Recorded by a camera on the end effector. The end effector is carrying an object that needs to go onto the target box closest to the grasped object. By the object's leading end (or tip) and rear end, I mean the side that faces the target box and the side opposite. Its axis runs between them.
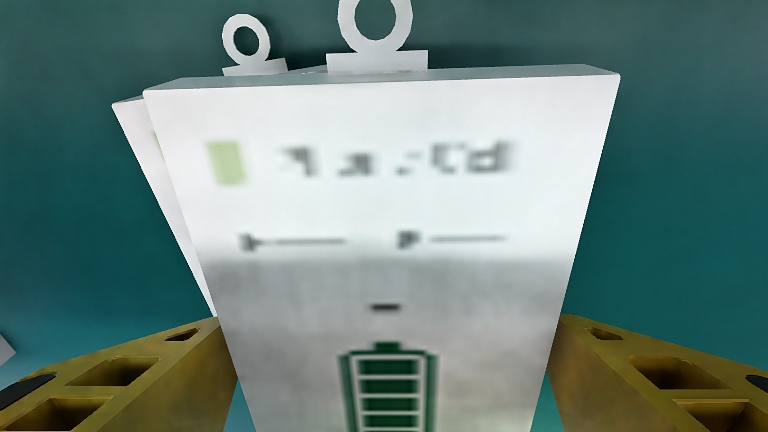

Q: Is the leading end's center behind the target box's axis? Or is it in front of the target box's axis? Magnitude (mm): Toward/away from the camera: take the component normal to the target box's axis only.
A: In front, 11.6 mm
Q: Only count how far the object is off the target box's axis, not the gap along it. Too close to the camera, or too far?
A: Too close.
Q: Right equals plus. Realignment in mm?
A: -26.4 mm
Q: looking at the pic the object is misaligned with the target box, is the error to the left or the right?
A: to the right
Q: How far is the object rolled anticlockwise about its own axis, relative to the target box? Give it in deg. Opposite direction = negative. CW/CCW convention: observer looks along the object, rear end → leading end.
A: -7
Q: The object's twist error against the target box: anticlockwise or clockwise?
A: The twist error is clockwise.
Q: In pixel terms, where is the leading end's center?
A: (388, 324)
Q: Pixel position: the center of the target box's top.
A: (308, 287)
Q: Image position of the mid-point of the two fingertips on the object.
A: (388, 329)
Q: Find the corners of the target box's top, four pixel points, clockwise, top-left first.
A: (107, 102), (396, 55), (443, 410), (259, 414)
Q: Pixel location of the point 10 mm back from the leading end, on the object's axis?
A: (388, 353)
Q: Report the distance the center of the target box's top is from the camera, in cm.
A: 12.9 cm
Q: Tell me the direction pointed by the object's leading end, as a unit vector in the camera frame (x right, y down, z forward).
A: [0.02, -0.48, 0.88]
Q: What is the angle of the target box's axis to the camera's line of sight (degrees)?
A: 42°
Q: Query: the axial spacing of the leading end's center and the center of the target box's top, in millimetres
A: 19.6 mm
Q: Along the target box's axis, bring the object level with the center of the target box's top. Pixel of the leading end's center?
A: (393, 280)
